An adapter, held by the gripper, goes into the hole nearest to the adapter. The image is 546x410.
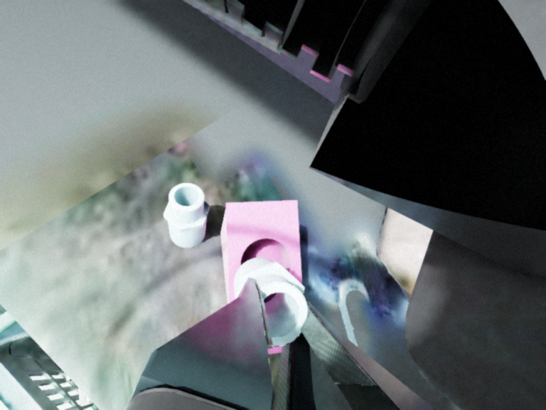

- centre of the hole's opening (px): (266, 264)
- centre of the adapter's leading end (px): (258, 282)
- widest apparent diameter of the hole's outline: 52 px
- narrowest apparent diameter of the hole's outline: 49 px
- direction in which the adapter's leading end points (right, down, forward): [-0.18, 0.08, 0.98]
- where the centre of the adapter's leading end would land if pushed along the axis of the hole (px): (258, 282)
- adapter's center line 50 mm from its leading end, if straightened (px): (272, 307)

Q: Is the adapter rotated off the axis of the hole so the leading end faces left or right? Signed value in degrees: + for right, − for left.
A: 0

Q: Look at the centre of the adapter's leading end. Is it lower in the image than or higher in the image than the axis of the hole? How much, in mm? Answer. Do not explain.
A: lower, 11 mm

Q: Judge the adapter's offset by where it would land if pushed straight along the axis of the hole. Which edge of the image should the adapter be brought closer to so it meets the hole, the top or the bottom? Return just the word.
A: top

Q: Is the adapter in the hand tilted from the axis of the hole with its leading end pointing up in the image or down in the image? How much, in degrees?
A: 0°
